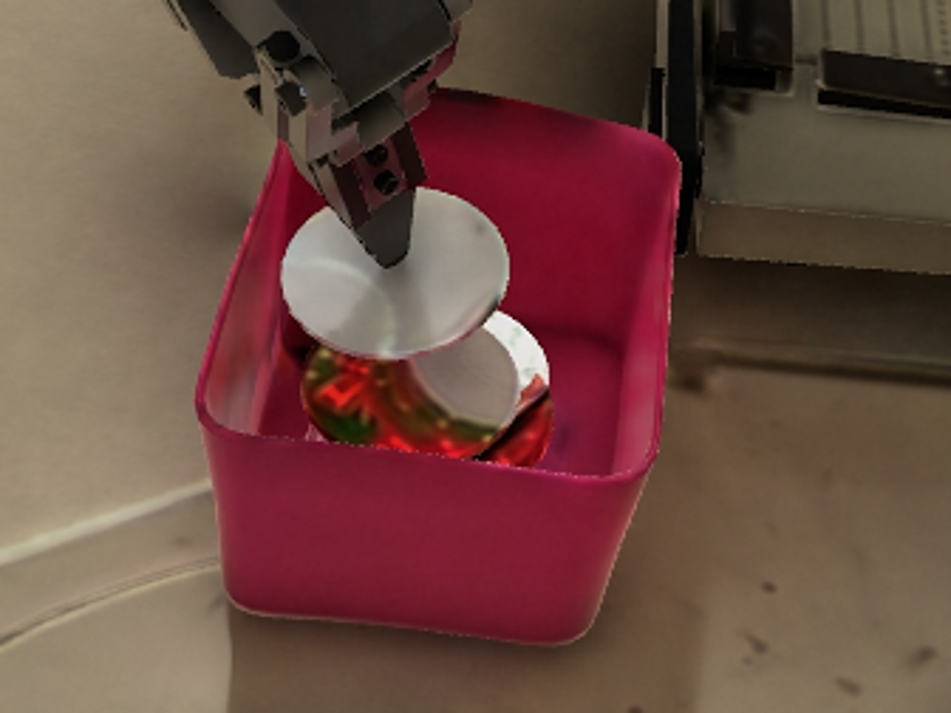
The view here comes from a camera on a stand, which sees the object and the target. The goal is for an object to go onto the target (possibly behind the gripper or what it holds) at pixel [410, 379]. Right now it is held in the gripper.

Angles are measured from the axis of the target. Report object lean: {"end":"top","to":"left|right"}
{"end":"top","to":"left"}
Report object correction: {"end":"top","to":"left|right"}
{"end":"top","to":"right"}
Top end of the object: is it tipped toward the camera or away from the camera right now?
toward
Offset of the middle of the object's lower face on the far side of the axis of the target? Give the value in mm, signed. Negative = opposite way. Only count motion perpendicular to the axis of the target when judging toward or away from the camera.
4.7
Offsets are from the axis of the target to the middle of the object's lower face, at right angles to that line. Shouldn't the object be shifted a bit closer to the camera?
Yes
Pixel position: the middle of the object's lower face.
[395, 273]
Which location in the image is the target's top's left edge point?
[299, 374]
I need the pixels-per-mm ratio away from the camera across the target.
3.0
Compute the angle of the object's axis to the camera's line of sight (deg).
41.9
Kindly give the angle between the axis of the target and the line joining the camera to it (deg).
44.7
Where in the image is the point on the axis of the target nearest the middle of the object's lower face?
[416, 288]
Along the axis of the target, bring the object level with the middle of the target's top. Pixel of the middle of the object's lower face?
[391, 364]
